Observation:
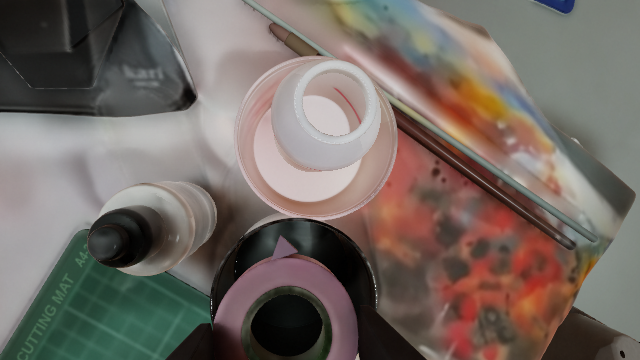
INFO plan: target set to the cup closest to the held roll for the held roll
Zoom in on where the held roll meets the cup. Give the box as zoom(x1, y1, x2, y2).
zoom(50, 20, 390, 360)
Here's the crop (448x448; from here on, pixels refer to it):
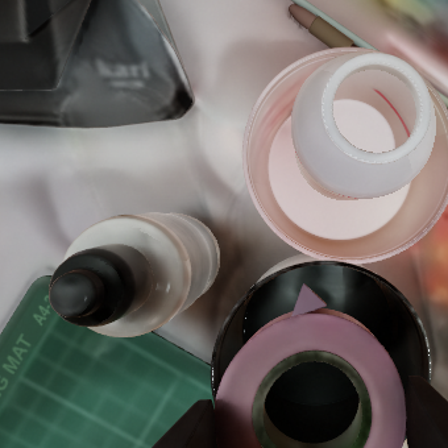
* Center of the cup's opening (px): (323, 371)
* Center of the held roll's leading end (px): (311, 393)
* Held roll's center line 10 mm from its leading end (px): (311, 402)
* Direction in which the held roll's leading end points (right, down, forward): [-0.07, 0.16, 0.98]
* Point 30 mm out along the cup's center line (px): (328, 412)
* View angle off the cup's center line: 18.0°
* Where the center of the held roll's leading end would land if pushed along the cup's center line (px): (310, 367)
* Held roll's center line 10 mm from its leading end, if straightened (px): (312, 409)
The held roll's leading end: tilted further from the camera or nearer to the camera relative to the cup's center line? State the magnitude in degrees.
9.5° further
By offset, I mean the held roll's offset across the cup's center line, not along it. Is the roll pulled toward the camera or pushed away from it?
pulled
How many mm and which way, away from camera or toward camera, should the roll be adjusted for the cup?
1.7 mm away from the camera.
